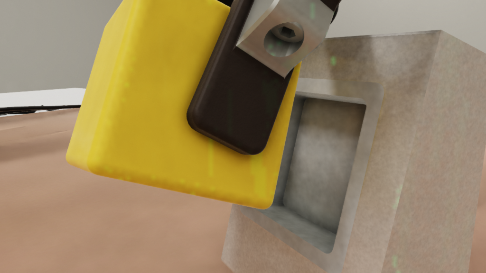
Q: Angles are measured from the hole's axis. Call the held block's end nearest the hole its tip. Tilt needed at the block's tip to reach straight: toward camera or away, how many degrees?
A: Away, 2°
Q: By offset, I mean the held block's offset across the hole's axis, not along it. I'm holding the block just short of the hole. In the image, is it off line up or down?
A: up
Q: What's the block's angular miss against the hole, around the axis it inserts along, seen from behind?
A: 11 degrees counterclockwise
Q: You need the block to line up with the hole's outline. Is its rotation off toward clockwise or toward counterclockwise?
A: It's off toward counterclockwise.
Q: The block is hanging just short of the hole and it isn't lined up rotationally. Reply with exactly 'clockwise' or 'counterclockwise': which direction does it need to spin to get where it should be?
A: clockwise
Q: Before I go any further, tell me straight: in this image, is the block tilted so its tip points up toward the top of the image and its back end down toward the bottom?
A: No
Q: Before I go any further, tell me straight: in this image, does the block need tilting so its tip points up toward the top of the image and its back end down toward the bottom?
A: Yes
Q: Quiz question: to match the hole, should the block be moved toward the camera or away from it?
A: Toward it
